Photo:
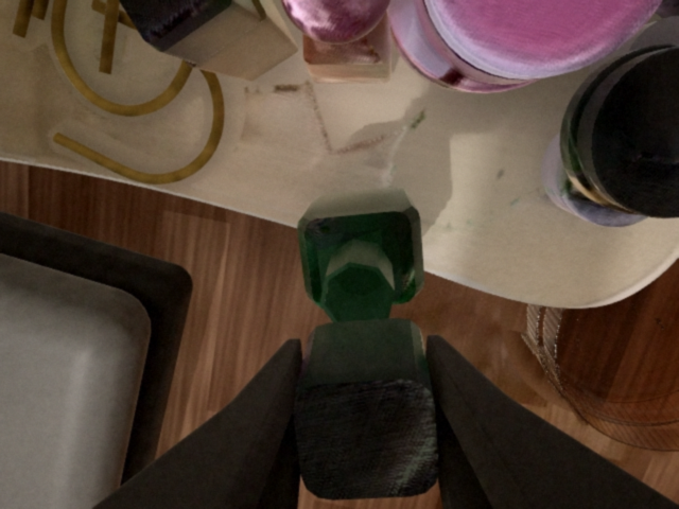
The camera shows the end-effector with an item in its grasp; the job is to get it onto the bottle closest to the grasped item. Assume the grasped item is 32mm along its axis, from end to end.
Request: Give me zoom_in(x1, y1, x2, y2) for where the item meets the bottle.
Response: zoom_in(210, 199, 520, 509)
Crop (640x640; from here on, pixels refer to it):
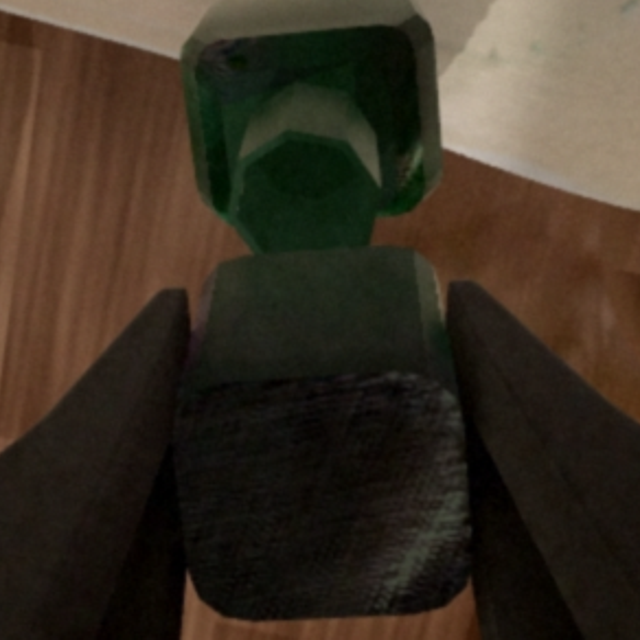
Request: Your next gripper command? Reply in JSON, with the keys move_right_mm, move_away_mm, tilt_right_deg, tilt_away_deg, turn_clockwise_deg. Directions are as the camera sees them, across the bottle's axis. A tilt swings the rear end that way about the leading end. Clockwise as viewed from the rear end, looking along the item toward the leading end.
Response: {"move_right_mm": -4.3, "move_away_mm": -9.7, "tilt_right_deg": 0, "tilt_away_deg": 4, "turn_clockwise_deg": 0}
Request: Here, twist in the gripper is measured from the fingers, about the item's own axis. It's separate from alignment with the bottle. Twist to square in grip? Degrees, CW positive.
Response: +3°
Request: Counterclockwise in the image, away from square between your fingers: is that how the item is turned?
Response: Yes
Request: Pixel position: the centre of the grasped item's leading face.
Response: [325, 357]
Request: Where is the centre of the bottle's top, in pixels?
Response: [303, 203]
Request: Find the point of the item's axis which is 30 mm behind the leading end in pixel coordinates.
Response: [322, 488]
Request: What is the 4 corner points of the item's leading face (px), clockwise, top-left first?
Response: [195, 258], [436, 241], [451, 453], [220, 466]
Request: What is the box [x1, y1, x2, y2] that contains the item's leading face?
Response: [195, 241, 451, 466]
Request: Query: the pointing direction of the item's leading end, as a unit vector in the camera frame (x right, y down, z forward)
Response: [0.06, -0.20, 0.98]
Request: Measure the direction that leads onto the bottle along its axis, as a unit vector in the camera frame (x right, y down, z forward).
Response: [0.07, -0.27, 0.96]
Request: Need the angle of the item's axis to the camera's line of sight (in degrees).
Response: 25°
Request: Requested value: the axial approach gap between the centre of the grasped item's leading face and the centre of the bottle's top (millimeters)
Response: 28.7 mm
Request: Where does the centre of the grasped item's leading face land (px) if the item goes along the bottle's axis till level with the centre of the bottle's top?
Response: [327, 264]
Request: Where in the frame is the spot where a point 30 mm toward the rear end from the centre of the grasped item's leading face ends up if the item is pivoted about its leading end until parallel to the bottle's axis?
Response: [320, 507]
